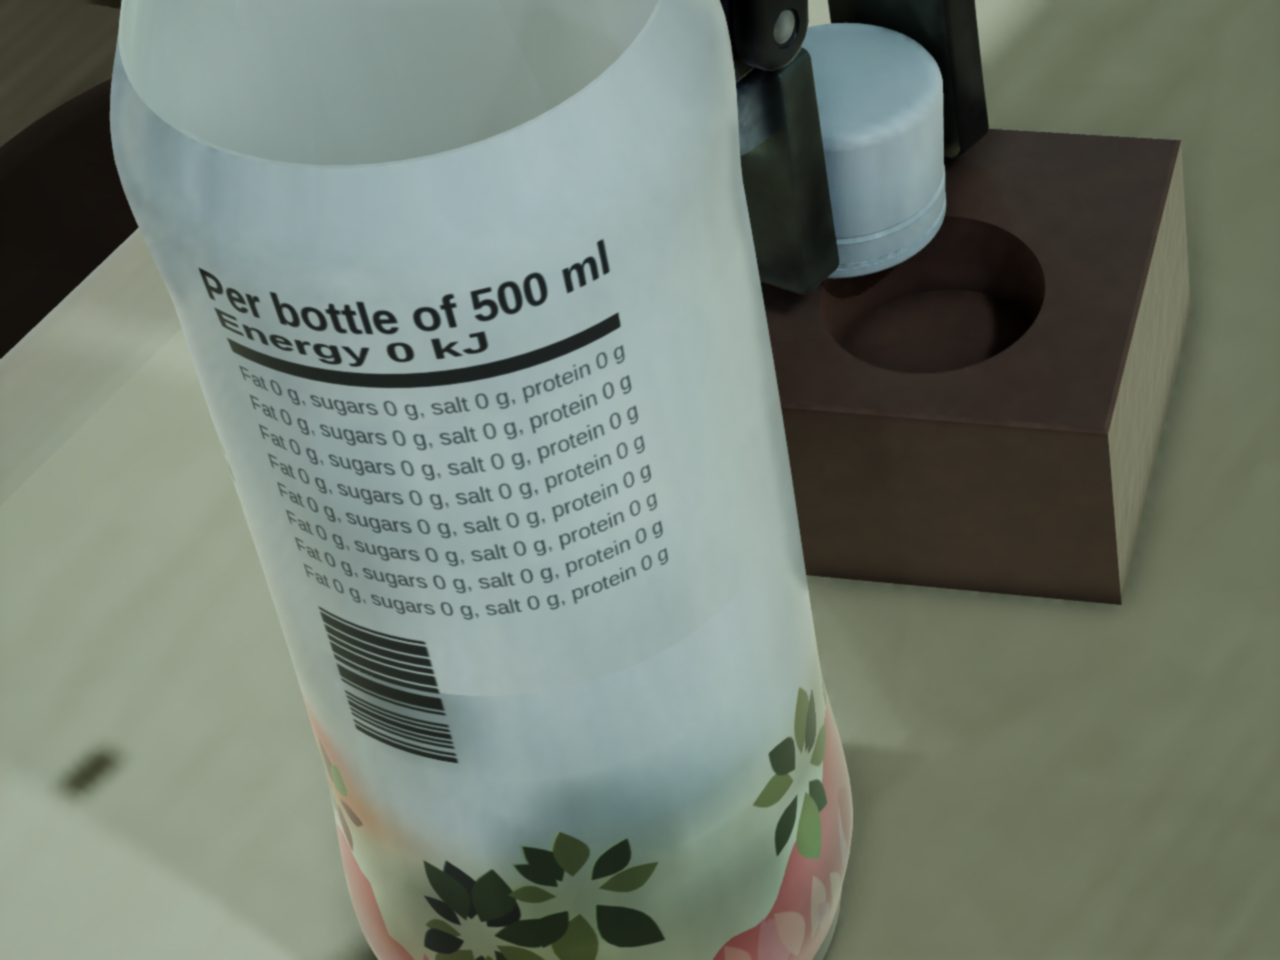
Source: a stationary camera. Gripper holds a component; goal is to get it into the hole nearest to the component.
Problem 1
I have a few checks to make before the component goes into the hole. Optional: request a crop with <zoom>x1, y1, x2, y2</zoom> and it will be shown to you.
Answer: <zoom>570, 0, 1200, 630</zoom>
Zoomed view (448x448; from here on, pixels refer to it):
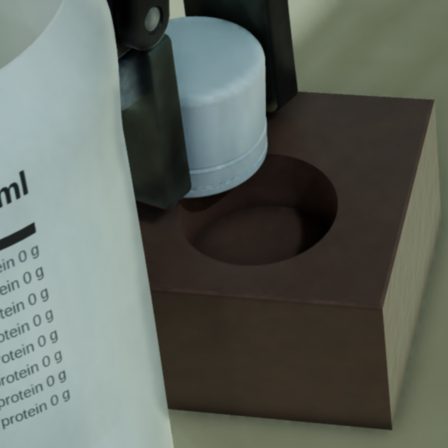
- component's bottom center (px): (190, 151)
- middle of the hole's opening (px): (257, 208)
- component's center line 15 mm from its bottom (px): (187, 91)
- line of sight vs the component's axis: 52 deg
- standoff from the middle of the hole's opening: 1.5 mm
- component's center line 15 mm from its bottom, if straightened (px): (183, 94)
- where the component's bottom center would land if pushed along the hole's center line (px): (191, 156)
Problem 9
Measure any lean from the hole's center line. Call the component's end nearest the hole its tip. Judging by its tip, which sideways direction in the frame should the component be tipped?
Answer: Right
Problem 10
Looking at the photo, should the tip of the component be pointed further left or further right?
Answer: It should be pointed further right.
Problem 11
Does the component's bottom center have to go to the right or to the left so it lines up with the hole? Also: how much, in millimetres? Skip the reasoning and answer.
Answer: right, 11.7 mm
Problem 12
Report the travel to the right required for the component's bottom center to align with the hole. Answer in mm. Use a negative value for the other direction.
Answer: +11.7
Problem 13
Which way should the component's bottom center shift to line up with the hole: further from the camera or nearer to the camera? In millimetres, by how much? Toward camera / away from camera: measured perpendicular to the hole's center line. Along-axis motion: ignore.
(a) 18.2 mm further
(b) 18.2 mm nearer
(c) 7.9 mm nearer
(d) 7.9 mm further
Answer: b
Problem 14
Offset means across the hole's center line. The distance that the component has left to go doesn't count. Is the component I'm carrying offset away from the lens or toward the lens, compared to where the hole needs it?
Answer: It's offset away from the lens.
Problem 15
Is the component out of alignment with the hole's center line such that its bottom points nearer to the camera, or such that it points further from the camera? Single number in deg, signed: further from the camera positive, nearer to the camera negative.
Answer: -3
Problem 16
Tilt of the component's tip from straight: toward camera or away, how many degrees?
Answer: Toward, 3°
